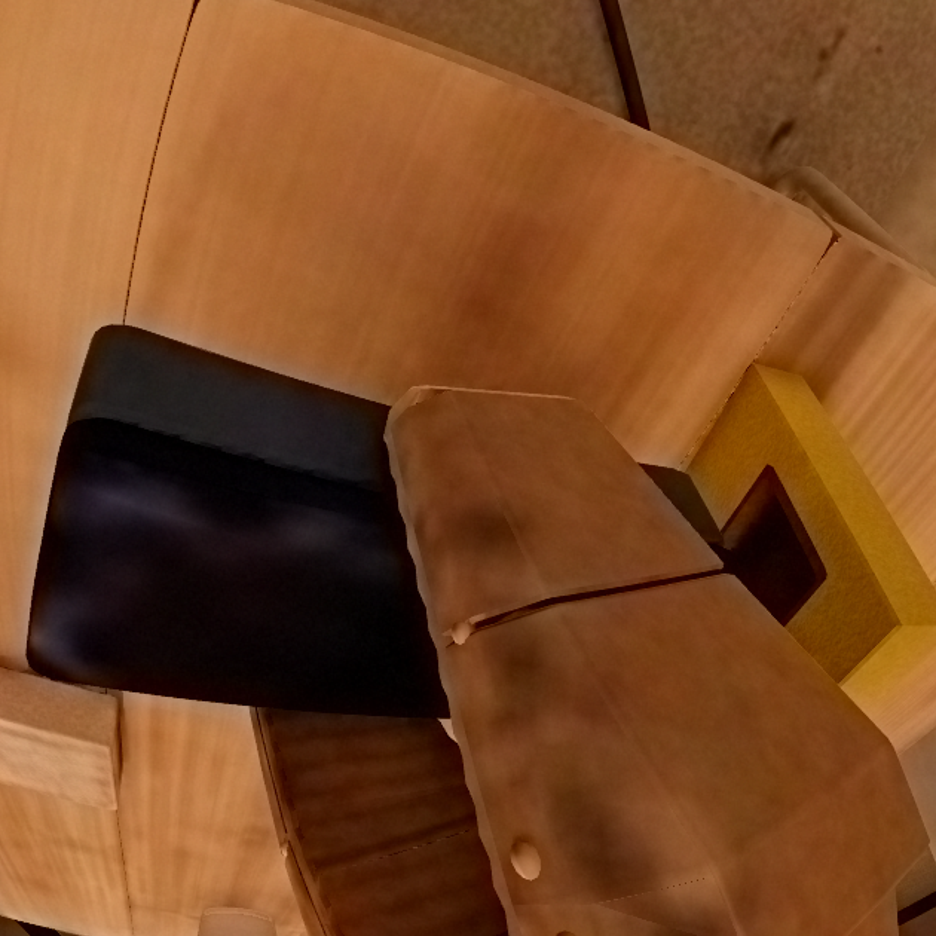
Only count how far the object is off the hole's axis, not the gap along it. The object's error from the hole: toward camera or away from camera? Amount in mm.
Toward camera, 8.9 mm.
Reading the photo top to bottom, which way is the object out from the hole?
Toward the bottom
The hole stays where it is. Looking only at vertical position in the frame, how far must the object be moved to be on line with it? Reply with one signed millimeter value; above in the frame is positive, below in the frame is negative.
+0.6 mm
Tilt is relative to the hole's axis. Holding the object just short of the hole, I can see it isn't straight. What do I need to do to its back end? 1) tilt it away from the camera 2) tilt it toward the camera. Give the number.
1
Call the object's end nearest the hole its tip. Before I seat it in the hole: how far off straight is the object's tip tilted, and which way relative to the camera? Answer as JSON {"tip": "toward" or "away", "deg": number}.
{"tip": "away", "deg": 12}
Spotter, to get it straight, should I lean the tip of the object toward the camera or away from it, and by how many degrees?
Toward the camera, 12°
